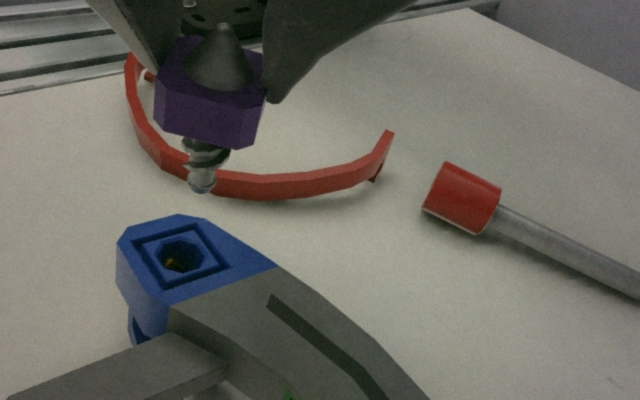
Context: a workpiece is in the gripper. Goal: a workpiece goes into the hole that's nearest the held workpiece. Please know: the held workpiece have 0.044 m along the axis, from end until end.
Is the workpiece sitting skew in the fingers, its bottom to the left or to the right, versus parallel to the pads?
left
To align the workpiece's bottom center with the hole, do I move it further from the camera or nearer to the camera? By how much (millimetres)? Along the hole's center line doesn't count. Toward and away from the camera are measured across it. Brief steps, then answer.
Bottom at [200, 187], hole at [181, 254]
Gap along the axis ≈ 26.1 mm
Pushed straight in, it lands at [189, 262]
Its miss has a component of 7.4 px nearer to the camera
Scale that way ≈ 2.61 px/mm
Offset = 7.4 / 2.61 = 2.8 mm
Final answer: further, 2.8 mm
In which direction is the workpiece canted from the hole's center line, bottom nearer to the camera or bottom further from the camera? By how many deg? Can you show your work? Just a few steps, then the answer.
If it were straight, the workpiece would be seen about 52° from end-on
It's seen about 45° from end-on
Its tail end leans 52 - 45 = 7° nearer to the camera, so its bottom points further from the camera
Final answer: further, 7°
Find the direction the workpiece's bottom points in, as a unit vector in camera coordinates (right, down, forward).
[-0.25, 0.68, 0.69]
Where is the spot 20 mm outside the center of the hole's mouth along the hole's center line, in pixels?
[188, 197]
